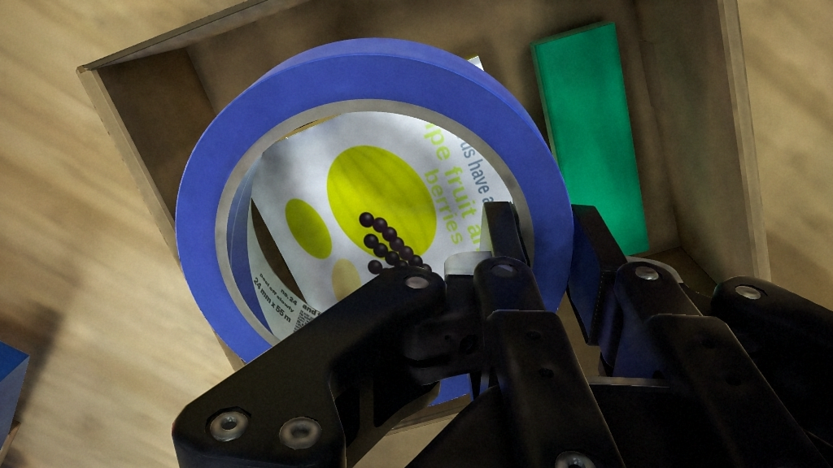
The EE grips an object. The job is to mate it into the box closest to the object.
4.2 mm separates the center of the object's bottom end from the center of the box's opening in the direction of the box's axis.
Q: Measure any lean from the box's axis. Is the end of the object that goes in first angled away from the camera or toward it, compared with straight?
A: toward
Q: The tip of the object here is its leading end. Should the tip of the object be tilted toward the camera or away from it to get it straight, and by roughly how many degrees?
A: Away from the camera, 3.7°
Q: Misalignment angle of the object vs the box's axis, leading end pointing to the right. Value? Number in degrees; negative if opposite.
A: 0.9
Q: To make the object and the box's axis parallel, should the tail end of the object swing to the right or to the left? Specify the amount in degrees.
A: 0.9° right
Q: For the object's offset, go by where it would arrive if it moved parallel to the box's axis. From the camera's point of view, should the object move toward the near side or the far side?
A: Toward the far side.
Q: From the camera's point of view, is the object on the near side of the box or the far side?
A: The near side.
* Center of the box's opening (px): (457, 219)
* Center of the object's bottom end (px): (381, 218)
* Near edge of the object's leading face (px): (375, 36)
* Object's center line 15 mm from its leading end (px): (377, 241)
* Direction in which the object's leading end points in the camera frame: [0.02, -0.43, 0.90]
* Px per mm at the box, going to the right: 3.3
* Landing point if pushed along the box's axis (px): (382, 214)
